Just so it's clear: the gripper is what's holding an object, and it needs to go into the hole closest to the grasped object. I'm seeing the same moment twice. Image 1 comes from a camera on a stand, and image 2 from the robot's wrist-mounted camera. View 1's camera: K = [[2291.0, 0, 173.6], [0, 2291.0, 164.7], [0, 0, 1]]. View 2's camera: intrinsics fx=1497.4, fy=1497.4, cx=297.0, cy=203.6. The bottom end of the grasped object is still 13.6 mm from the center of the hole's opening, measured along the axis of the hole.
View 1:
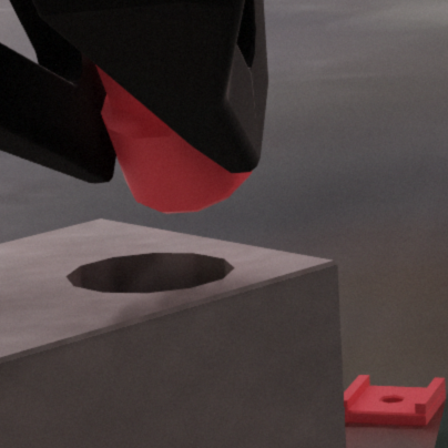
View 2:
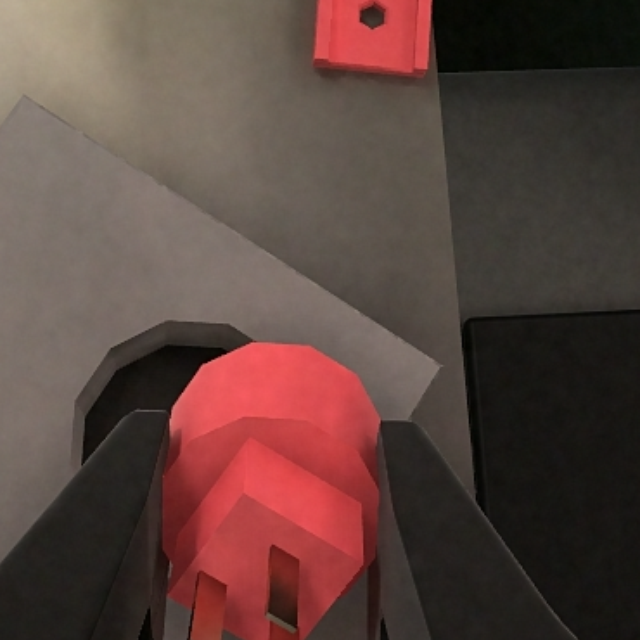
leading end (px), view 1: (193, 170)
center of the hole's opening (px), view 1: (150, 272)
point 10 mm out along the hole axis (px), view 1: (145, 197)
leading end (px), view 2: (275, 433)
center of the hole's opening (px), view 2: (190, 438)
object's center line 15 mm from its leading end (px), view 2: (268, 529)
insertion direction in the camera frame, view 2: [-0.08, 0.22, 0.97]
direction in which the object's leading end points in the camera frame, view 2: [0.02, -0.33, 0.95]
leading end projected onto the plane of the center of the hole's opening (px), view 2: (265, 443)
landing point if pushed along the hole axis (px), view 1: (199, 273)
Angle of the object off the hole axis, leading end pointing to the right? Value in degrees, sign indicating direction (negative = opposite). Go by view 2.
5
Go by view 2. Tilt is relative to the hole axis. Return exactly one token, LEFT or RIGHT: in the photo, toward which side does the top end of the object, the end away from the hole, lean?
LEFT
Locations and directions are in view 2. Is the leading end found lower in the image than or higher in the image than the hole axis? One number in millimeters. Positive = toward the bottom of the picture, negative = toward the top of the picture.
0.4
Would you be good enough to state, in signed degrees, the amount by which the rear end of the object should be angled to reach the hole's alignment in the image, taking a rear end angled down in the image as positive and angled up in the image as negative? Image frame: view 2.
-32°
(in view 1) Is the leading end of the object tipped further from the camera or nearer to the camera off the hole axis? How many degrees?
30° further
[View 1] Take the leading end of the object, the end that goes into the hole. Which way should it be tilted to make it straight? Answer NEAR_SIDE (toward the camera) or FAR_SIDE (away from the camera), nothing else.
NEAR_SIDE
